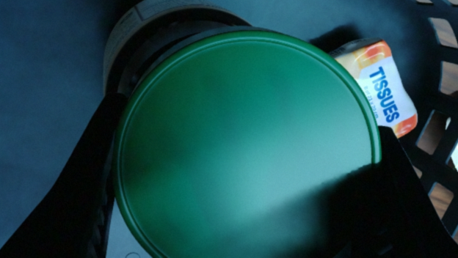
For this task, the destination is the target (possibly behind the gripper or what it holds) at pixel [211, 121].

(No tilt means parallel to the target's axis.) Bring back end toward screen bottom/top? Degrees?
Toward screen bottom, 8°
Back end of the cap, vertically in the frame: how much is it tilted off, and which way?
8°, up
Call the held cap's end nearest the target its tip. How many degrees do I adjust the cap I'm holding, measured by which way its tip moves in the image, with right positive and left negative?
-9°
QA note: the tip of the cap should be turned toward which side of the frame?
Left
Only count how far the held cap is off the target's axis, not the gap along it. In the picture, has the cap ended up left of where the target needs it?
No
